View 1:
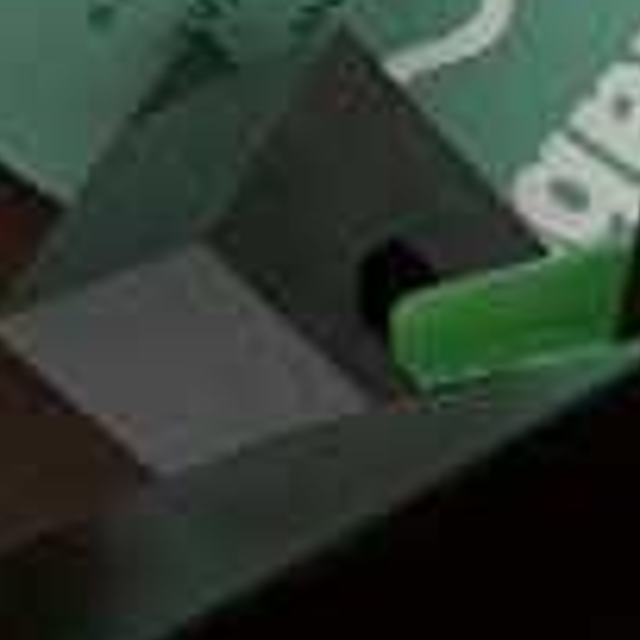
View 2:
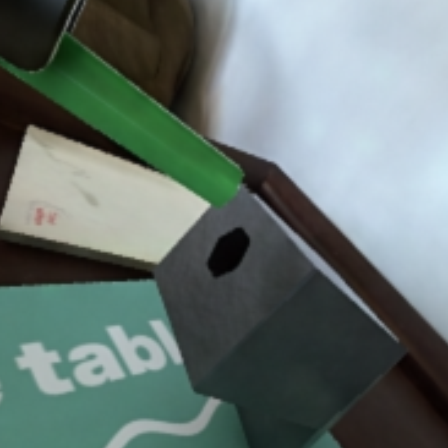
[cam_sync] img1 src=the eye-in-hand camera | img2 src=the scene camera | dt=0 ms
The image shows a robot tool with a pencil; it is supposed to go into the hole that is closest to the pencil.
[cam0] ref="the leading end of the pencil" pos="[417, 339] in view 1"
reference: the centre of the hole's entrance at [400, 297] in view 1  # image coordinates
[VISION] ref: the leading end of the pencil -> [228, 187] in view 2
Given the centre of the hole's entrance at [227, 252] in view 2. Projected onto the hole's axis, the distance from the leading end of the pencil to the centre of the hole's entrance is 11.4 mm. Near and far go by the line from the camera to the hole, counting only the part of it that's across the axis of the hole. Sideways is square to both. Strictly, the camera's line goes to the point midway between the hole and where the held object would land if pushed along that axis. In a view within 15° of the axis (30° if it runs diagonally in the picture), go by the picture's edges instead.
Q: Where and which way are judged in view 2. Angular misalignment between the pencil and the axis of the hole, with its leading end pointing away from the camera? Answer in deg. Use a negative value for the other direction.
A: -7
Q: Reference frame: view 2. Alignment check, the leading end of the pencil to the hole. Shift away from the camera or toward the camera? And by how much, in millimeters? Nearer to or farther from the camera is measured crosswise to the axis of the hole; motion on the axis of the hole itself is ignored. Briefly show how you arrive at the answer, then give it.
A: View 2: leading end at [228, 187], hole at [227, 252]
View 1: leading end at [417, 339], hole at [400, 297]
Let g be the gap along the axis, d the offset away from view 2's camera, and s the offset downward in view 2
s ≈ -9.9 mm
In view 2 it looks 6.5 mm out along the axis: 0.83 g + 0.56 d + 0.04 s = 6.5
In view 1 it looks 4.2 mm across the axis (down is positive): 0.67 d - 0.74 s = 4.2
Solving: g = 11.5 mm, d = -4.7 mm
So: Away, 4.7 mm
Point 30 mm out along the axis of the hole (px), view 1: [621, 235]
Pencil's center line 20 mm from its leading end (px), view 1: [598, 295]
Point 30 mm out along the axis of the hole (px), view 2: [95, 155]
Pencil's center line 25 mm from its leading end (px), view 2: [87, 86]
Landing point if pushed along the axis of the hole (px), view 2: [267, 222]
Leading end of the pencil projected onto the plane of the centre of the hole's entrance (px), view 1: [341, 358]
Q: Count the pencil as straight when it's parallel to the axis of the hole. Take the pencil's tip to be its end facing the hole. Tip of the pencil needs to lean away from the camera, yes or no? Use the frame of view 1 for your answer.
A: Yes
